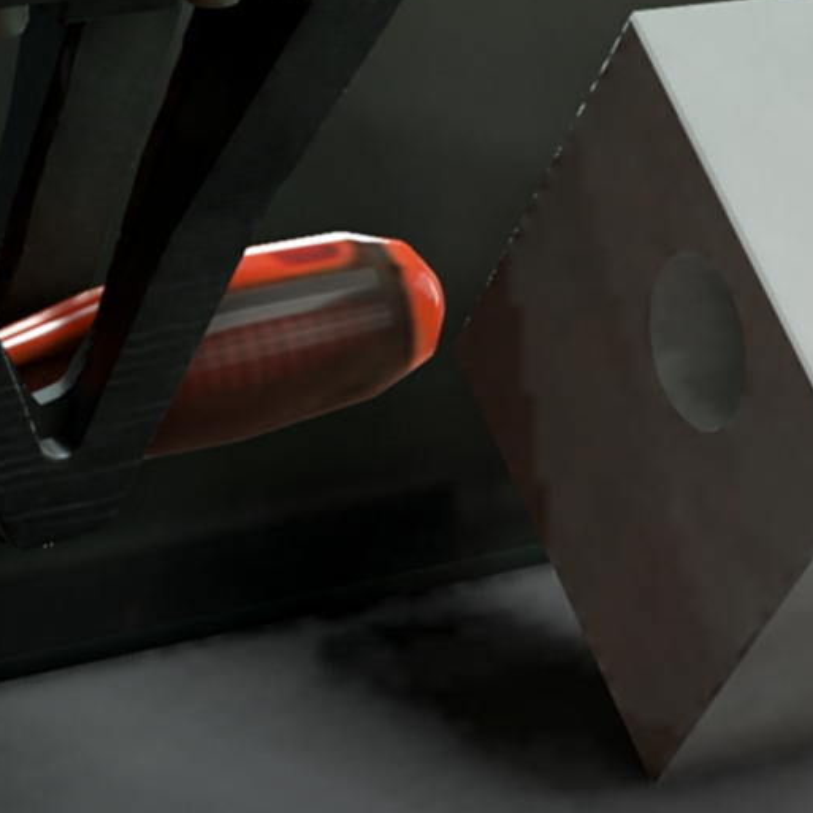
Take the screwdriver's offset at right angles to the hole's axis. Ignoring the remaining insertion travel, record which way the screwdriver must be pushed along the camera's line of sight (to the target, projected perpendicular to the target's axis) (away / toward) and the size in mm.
Away, 3.0 mm
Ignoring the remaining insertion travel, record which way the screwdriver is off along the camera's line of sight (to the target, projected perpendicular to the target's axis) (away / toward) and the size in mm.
Toward, 3.0 mm
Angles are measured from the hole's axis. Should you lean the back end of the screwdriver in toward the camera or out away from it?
toward
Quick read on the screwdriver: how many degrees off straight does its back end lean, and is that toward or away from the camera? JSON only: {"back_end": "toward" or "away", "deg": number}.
{"back_end": "away", "deg": 3}
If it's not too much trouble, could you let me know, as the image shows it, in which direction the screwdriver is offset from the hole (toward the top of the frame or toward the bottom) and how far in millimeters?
Toward the top of the frame, 9.4 mm
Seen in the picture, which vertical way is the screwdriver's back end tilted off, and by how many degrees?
Down, 5°
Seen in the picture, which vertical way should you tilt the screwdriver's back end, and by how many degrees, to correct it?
Up, 5°
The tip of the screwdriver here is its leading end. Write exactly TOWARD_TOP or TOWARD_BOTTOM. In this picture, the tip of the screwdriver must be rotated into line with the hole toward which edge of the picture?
TOWARD_BOTTOM
